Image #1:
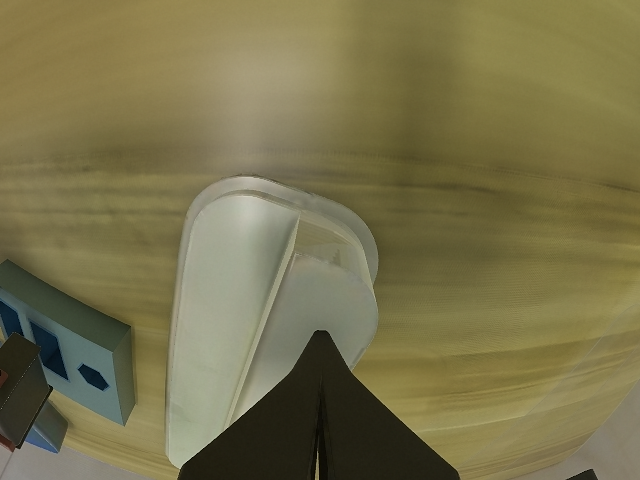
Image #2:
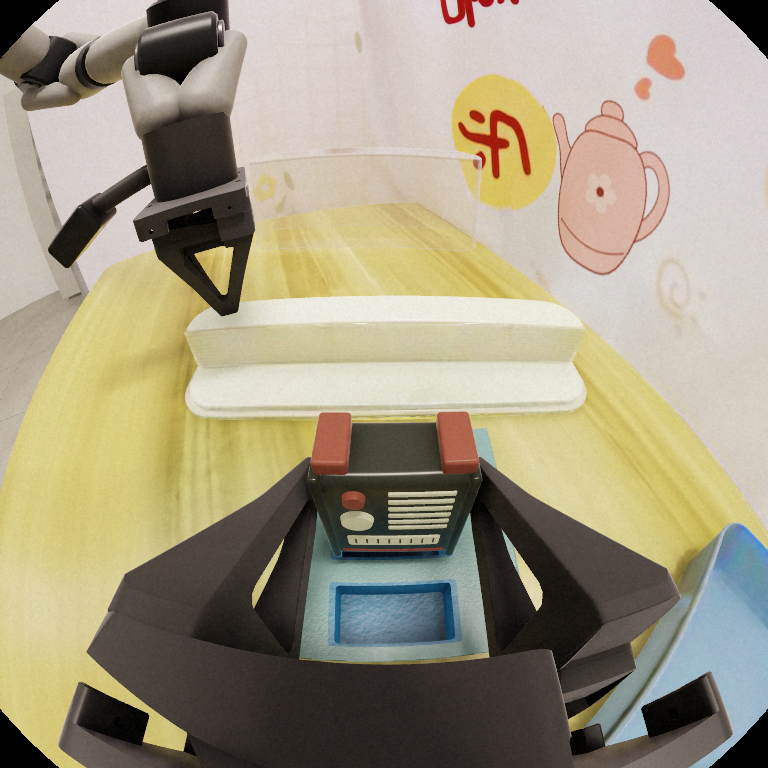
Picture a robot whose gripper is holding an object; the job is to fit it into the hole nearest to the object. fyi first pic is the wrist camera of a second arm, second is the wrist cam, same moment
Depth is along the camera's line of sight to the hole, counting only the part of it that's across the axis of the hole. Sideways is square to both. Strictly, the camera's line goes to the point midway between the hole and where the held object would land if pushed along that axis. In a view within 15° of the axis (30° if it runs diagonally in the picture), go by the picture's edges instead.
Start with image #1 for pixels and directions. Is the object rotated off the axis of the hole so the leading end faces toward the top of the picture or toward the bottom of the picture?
Up
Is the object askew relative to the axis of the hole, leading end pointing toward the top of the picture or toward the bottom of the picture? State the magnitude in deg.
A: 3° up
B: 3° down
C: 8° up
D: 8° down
A
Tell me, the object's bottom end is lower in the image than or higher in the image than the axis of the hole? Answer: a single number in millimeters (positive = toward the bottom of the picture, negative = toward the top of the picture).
-4.4
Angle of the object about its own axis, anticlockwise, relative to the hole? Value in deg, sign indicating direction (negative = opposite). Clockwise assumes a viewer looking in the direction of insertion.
-1
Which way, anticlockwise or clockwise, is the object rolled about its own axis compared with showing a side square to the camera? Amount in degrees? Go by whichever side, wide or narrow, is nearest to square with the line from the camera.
Anticlockwise, 32°
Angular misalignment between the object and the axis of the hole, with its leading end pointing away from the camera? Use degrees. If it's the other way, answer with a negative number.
3
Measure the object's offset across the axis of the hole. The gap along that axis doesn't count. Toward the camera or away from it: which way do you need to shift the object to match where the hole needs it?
Toward
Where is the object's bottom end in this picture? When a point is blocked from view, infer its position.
(34, 360)
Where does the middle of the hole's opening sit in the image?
(49, 352)
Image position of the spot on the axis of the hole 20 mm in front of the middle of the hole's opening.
(34, 371)
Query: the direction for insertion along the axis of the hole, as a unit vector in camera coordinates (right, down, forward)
[0.01, -0.42, 0.91]
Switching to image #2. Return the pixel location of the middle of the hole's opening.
(391, 530)
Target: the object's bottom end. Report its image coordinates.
(392, 531)
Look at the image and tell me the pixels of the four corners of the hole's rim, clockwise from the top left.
(339, 505), (441, 503), (447, 554), (336, 556)
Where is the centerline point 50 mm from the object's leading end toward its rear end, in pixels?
(394, 464)
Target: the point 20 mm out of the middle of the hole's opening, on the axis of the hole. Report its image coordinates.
(392, 513)
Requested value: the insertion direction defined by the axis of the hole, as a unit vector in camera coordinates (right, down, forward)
[-0.01, 0.71, 0.70]
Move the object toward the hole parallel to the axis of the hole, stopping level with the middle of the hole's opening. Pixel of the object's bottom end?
(392, 541)
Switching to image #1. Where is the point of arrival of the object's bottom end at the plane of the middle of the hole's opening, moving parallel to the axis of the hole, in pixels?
(44, 349)
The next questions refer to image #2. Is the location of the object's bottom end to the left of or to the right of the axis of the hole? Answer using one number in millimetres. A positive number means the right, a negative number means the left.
0.7
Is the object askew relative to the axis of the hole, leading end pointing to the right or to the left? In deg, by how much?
Right, 1°
